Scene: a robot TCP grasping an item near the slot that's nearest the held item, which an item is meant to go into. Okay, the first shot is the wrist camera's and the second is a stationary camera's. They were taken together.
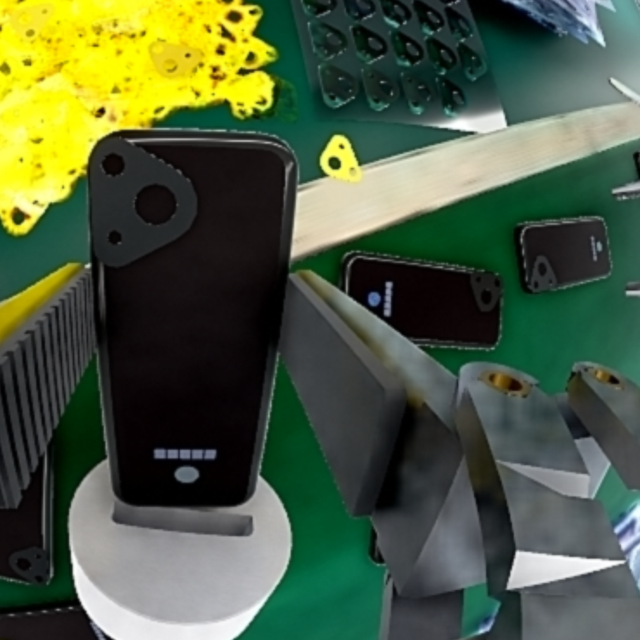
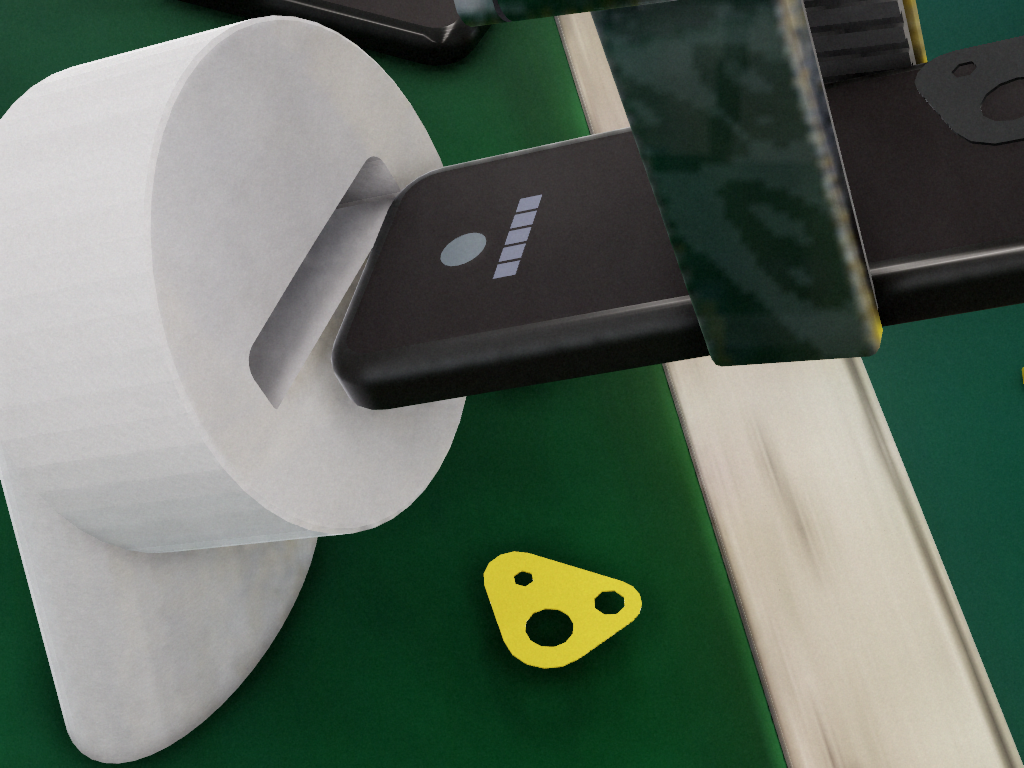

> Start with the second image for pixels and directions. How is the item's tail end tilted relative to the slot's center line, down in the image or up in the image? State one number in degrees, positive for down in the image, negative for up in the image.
-1

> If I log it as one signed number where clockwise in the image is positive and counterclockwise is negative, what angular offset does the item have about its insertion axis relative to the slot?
-2°

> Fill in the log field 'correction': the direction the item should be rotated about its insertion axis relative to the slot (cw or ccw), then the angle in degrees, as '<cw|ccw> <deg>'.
cw 2

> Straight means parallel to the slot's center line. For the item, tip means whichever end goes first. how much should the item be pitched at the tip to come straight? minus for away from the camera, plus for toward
-8°

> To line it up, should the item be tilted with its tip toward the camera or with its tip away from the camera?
Tilt it 8° with its tip away from the camera.

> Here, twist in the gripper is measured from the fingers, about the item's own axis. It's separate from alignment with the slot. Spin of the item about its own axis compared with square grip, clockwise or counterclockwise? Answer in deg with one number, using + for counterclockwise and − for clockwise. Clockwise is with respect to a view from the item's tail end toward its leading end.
1

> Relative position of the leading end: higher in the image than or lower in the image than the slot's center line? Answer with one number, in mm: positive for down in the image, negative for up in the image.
3.6

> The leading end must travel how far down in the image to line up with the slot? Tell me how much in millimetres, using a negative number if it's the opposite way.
-3.6

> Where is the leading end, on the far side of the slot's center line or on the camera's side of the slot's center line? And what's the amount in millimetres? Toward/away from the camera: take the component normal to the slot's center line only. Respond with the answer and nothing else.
Far side, 3.1 mm
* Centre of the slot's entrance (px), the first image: (183, 520)
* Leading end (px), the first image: (183, 502)
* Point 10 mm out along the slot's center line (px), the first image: (187, 503)
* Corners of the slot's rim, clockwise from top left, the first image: (112, 500), (252, 515), (254, 537), (108, 523)
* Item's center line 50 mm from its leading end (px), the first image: (186, 380)
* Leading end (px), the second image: (366, 290)
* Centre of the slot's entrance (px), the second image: (326, 273)
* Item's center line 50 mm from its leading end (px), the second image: (679, 229)
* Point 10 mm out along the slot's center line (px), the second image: (380, 263)
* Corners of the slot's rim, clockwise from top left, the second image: (373, 145), (403, 194), (276, 411), (241, 361)
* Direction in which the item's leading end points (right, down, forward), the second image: [-0.89, 0.15, 0.43]
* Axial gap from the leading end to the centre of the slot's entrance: 4.2 mm
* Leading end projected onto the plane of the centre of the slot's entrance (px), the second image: (343, 294)
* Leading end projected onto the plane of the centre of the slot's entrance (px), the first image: (181, 509)

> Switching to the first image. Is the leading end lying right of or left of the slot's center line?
Left
